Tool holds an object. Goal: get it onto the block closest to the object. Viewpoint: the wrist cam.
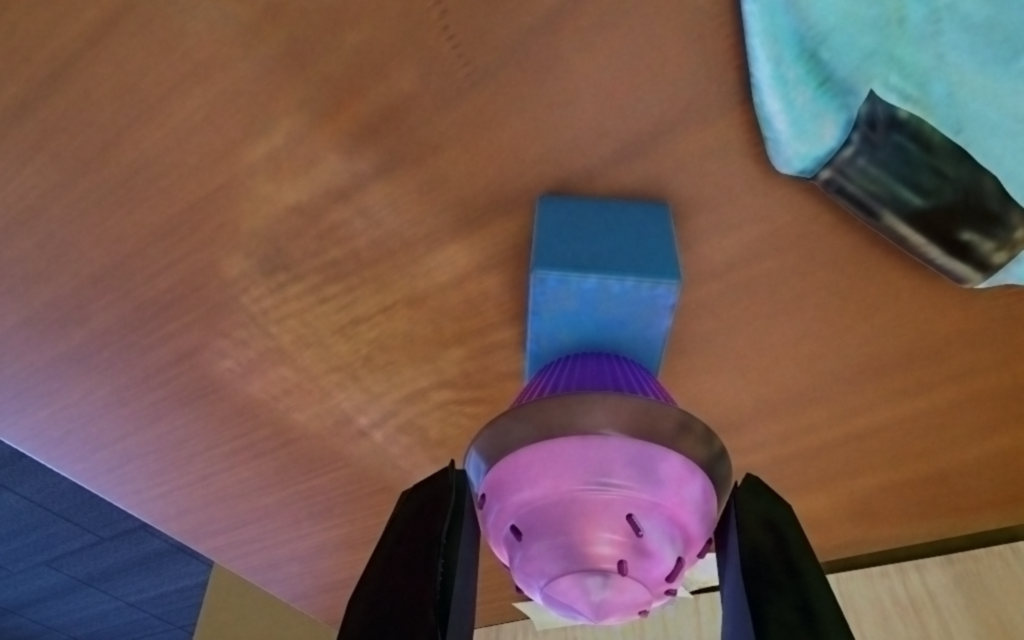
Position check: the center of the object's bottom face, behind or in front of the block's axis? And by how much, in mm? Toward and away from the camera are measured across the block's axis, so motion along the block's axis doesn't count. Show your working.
Leading end at [593, 393], block at [591, 376]
Gap along the axis ≈ 1.9 mm
Pushed straight on, it lands at [592, 387]
Its miss has a component of 11.2 px away from the viewer
Scale that way ≈ 2.9 px/mm
Offset = 11.2 / 2.9 = 3.9 mm
So: 3.9 mm behind

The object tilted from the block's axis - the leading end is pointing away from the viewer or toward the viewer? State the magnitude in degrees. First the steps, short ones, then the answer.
Leading end at [593, 393]
50 mm back along its center line: [596, 610]
If it were straight, that would be at [594, 612]
The difference has a component of 1.8 px toward the viewer
At about 2.48 px/mm, that's 1.8 / 2.48 = 0.7 mm
Its tail end leans asin(0.7 / 50) = 1° that way, so its leading end points away from the viewer
So: 1 degree away
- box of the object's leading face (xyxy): [527, 346, 660, 435]
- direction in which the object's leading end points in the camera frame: [0.08, -0.67, 0.74]
